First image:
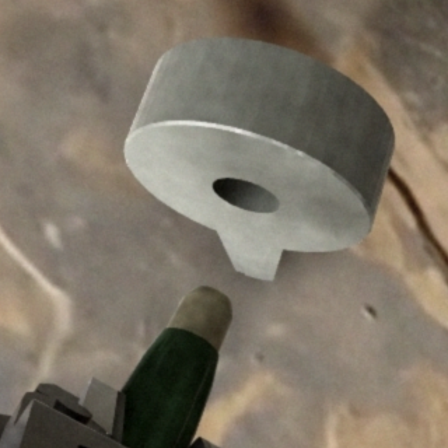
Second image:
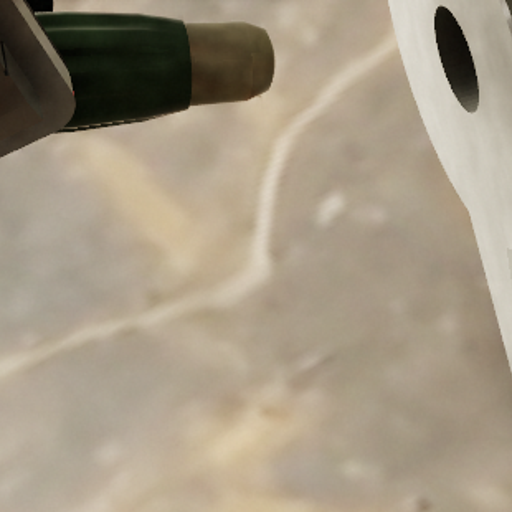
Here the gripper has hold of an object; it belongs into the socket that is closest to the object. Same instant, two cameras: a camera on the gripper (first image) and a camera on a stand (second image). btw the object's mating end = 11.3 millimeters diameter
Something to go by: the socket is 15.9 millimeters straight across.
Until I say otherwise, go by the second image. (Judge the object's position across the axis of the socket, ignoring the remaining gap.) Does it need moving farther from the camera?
Yes.
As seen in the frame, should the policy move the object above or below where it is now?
Below
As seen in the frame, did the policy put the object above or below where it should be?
Above
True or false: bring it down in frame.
True
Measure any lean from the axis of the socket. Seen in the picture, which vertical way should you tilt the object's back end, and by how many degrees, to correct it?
Down, 14°
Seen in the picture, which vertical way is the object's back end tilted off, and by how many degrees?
Up, 14°
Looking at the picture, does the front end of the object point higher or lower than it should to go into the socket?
lower
